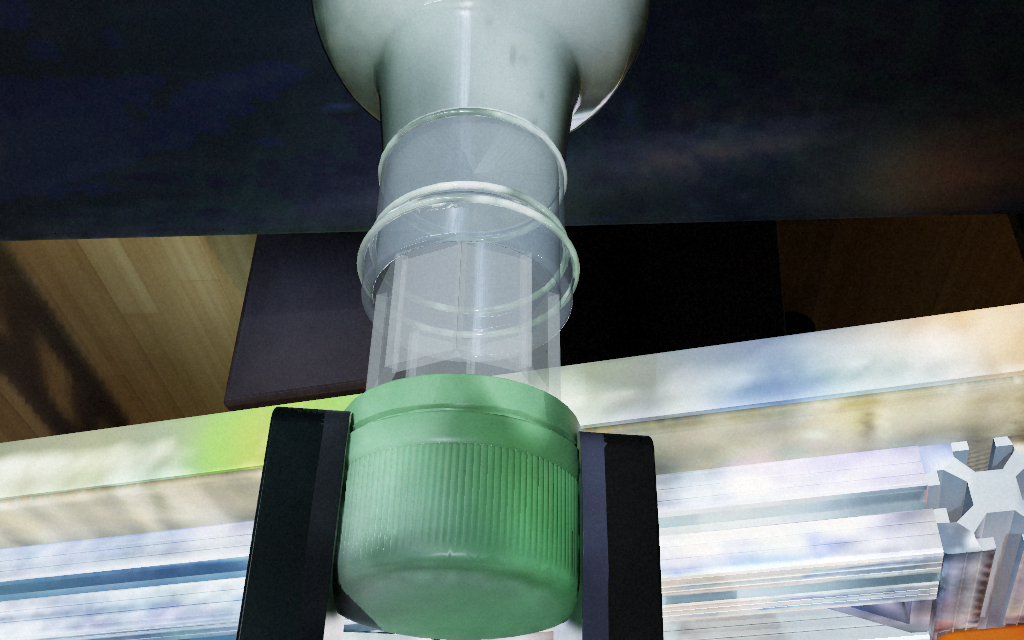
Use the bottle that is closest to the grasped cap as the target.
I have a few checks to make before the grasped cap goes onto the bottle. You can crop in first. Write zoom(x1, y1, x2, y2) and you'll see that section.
zoom(280, 250, 670, 640)
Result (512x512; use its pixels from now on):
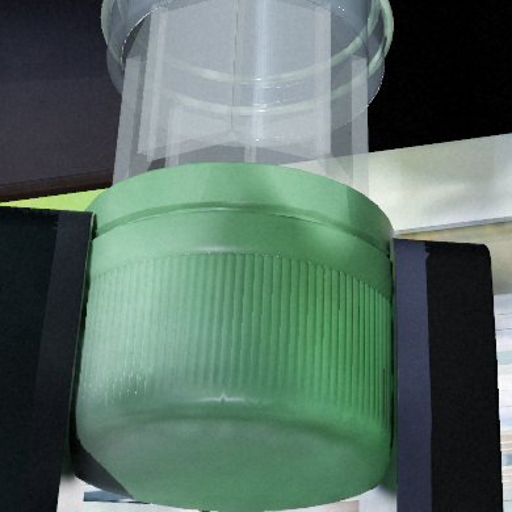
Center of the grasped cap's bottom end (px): [237, 237]
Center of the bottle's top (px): [239, 204]
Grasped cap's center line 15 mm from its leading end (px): [229, 420]
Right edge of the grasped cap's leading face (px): [394, 243]
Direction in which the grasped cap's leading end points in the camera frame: [0.01, -0.85, 0.53]
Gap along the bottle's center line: 3 mm
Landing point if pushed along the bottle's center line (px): [239, 205]
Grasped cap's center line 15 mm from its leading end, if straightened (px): [229, 414]
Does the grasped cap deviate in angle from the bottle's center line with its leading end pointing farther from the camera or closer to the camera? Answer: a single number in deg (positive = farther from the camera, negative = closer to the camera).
-4
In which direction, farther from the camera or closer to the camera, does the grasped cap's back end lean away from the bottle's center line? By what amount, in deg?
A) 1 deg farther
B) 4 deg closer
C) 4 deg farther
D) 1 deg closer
C
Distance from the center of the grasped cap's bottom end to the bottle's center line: 0 mm
